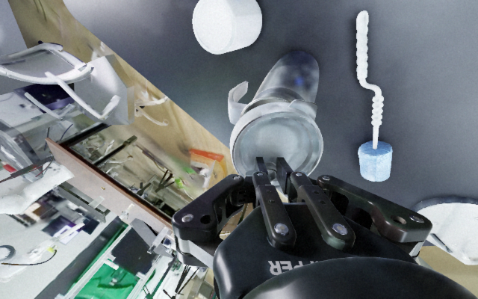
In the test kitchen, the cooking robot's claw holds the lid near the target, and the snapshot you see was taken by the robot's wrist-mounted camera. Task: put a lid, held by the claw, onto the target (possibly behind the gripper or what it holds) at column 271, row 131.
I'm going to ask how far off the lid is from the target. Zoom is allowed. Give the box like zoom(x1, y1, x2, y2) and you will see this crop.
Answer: zoom(190, 70, 360, 240)
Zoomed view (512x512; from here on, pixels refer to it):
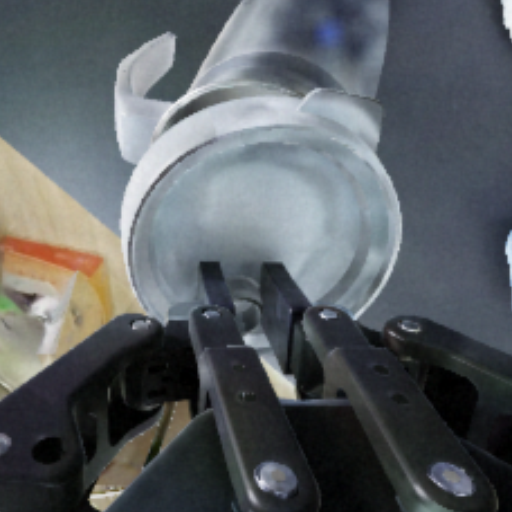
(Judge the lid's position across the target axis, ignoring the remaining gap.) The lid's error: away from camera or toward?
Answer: Away from the camera.
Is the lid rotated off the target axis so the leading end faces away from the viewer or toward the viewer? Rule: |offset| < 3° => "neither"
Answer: Away
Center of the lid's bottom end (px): (250, 226)
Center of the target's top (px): (245, 184)
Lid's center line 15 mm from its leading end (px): (258, 247)
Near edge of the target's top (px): (283, 84)
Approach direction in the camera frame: [0.36, -0.61, 0.71]
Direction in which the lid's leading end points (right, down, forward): [0.01, -0.49, 0.87]
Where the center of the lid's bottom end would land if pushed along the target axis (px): (262, 195)
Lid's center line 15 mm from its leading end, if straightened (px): (241, 252)
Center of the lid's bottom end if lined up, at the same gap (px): (232, 214)
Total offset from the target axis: 7.8 mm
